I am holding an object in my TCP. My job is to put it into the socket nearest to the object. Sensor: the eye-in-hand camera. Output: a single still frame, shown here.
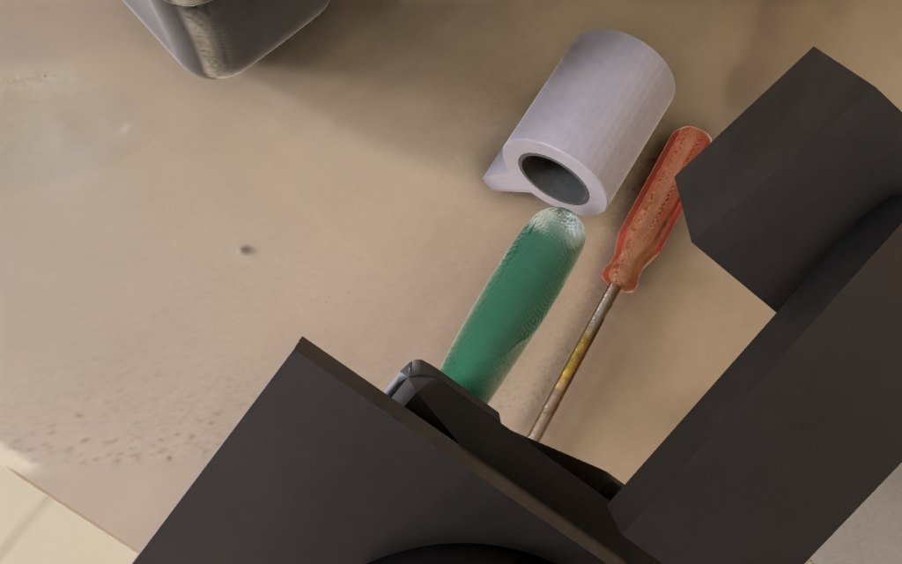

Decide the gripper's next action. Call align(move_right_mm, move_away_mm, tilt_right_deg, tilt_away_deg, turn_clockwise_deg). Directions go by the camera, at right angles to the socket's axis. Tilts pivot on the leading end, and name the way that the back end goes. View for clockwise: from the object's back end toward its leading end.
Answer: align(-10.8, -0.1, 0, 6, 0)
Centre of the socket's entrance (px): (553, 179)
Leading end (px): (569, 214)
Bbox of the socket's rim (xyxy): [521, 155, 585, 202]
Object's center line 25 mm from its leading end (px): (533, 272)
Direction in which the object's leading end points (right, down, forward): [0.53, -0.80, 0.30]
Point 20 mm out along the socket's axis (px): (523, 226)
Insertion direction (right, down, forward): [0.53, -0.82, 0.20]
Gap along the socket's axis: 0.77 cm
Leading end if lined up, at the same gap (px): (542, 197)
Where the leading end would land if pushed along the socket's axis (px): (580, 196)
